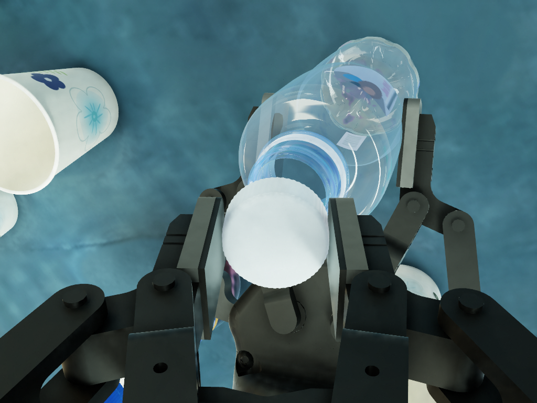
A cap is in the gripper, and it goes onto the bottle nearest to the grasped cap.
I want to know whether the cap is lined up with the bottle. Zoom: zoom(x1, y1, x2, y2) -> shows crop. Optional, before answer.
zoom(190, 140, 370, 320)
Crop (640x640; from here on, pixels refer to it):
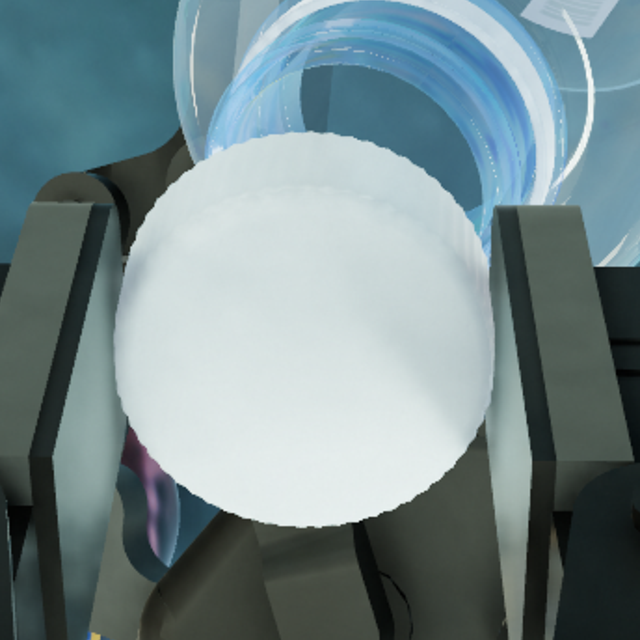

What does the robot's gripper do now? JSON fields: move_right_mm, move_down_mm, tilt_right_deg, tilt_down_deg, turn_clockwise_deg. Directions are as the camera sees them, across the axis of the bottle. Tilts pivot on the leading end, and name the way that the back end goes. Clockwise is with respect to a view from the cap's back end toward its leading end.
{"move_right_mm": 0.4, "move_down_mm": -5.6, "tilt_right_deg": -15, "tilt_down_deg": -1, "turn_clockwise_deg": 0}
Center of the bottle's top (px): (349, 194)
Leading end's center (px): (307, 302)
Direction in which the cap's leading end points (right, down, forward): [0.04, -0.41, 0.91]
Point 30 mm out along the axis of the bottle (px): (243, 335)
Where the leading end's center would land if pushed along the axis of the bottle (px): (344, 250)
